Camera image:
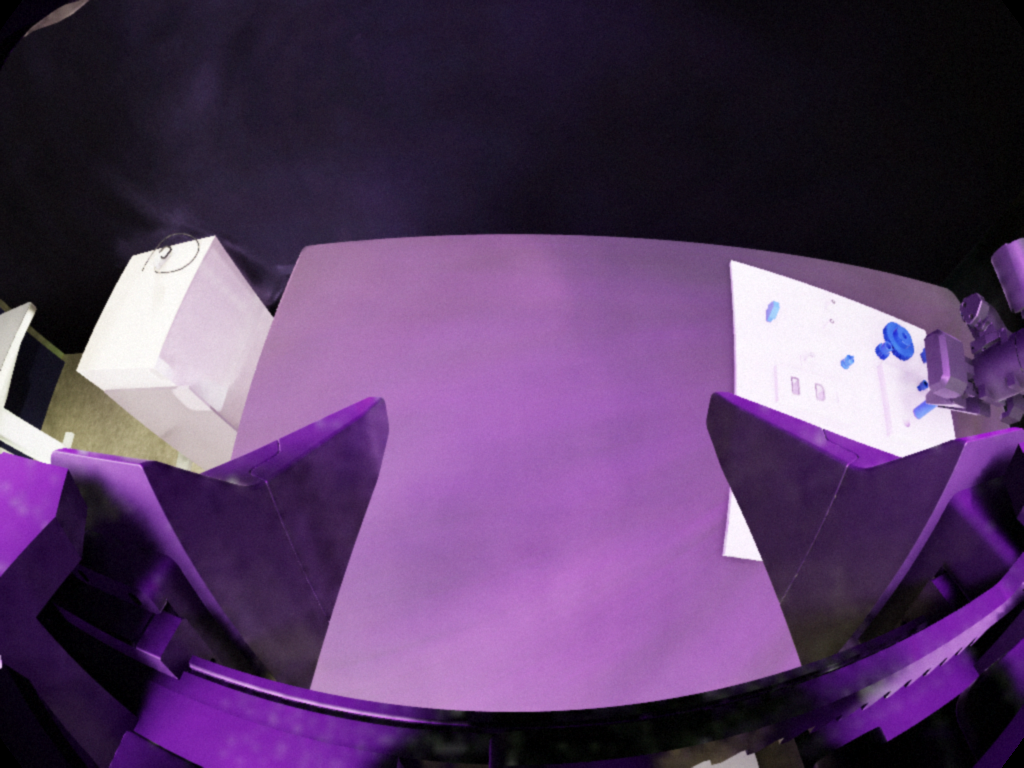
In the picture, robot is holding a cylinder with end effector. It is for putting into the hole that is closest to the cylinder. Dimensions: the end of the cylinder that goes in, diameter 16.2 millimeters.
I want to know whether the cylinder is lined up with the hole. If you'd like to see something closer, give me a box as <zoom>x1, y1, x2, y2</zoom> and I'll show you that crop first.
<zoom>860, 360, 960, 460</zoom>
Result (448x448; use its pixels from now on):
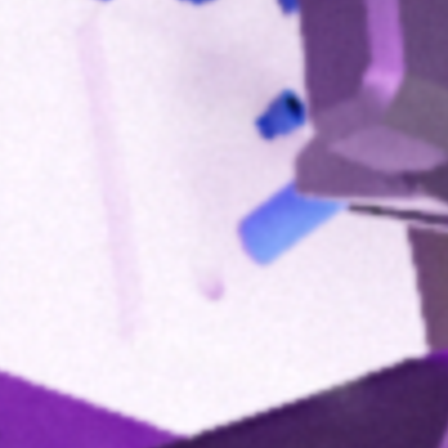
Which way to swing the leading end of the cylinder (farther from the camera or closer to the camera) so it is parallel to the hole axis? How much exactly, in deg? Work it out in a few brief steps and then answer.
If it were straight, the cylinder would be seen about 55° from end-on
It's seen about 58° from end-on
Its rear end leans 58 - 55 = 3° farther from the camera, so its leading end points closer to the camera
So: 3 degrees farther
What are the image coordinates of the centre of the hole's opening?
[207, 272]
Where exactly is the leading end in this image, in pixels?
[254, 242]
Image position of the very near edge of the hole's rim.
[194, 281]
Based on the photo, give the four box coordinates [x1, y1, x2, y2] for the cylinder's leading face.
[236, 216, 271, 268]
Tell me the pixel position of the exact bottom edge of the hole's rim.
[219, 298]
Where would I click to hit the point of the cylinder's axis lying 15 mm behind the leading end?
[288, 216]
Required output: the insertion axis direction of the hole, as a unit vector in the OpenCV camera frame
[0.03, 0.46, 0.89]
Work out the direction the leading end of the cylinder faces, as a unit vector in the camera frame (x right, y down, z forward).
[0.00, 0.51, 0.86]
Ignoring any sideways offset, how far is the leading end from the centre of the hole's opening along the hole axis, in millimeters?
22.5 mm
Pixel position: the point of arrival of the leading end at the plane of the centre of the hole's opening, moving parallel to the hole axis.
[204, 275]
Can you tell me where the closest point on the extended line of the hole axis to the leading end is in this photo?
[257, 240]
